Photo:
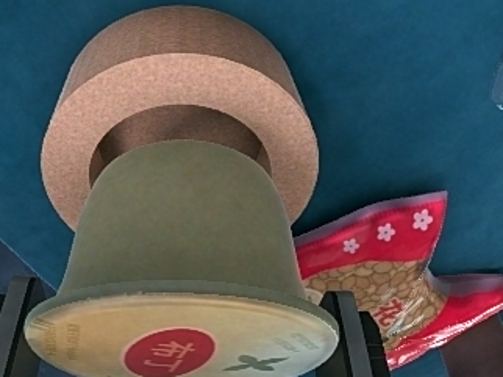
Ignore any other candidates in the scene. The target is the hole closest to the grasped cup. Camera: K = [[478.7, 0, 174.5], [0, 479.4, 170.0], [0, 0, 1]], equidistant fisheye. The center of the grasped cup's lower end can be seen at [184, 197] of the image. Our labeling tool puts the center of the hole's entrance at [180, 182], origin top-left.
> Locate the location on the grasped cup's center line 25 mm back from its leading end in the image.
[183, 271]
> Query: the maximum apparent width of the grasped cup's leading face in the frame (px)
177
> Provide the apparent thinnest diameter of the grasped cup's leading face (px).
107
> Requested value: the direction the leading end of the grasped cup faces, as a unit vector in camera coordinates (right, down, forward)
[0.03, -0.77, 0.64]
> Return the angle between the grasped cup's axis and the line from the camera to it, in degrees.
53
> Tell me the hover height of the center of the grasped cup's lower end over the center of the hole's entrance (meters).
0.0191
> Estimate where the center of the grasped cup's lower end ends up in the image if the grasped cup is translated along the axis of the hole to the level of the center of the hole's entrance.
[184, 158]
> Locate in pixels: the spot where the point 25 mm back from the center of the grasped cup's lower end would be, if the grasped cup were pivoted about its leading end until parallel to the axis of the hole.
[185, 262]
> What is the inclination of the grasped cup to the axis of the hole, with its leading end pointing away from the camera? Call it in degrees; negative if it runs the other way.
-10
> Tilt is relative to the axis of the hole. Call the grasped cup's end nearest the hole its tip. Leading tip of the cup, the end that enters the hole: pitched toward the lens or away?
Toward the lens
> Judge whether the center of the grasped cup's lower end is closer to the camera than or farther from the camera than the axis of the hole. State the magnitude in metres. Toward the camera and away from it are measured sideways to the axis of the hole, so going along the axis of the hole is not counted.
0.0106 m closer
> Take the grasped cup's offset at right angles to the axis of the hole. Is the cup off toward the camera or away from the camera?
toward the camera
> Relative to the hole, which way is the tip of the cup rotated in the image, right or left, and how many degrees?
Right, 2 degrees
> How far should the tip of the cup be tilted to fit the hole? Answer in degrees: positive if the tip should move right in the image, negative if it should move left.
-2°
